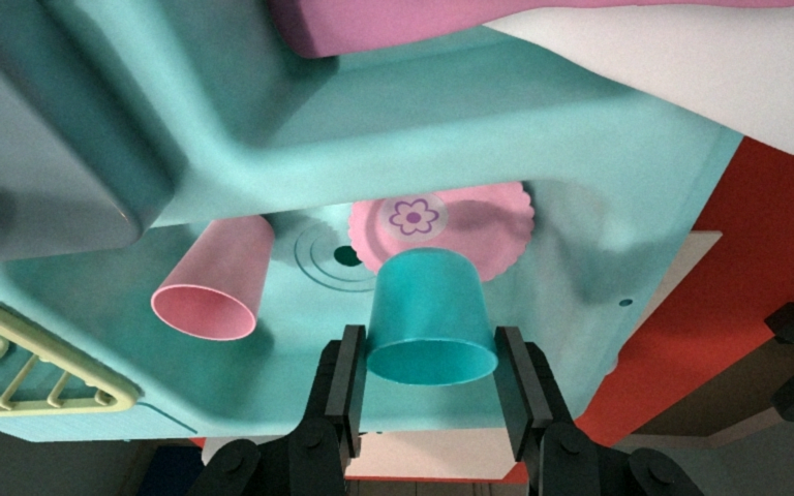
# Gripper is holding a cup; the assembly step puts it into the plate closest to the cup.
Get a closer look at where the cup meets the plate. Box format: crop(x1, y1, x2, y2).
crop(240, 106, 630, 496)
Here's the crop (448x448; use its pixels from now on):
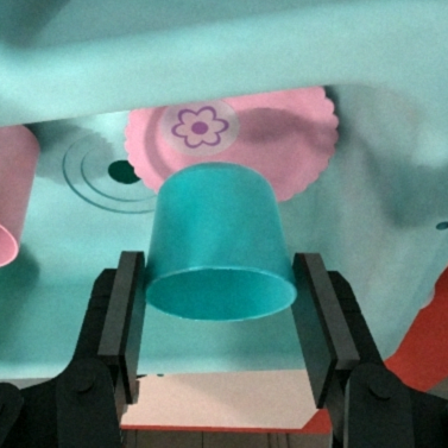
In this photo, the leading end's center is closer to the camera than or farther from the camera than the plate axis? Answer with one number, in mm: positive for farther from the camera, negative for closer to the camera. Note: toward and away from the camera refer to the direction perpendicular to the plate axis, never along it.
-4.1
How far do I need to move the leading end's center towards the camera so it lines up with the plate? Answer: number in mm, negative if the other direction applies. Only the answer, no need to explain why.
-4.1
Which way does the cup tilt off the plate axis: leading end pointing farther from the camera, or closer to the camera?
Closer
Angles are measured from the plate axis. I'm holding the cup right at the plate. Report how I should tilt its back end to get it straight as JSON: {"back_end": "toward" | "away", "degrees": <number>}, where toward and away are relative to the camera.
{"back_end": "toward", "degrees": 6}
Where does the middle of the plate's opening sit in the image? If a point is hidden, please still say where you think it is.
(224, 149)
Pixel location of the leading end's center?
(214, 189)
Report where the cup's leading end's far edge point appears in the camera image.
(217, 215)
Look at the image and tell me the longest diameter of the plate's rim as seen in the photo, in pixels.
180
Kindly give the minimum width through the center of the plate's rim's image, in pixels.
129
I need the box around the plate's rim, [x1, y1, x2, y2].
[136, 74, 316, 204]
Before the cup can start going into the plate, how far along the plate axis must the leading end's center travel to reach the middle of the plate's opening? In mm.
26.0 mm
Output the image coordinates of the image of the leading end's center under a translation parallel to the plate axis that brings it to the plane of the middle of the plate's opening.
(212, 143)
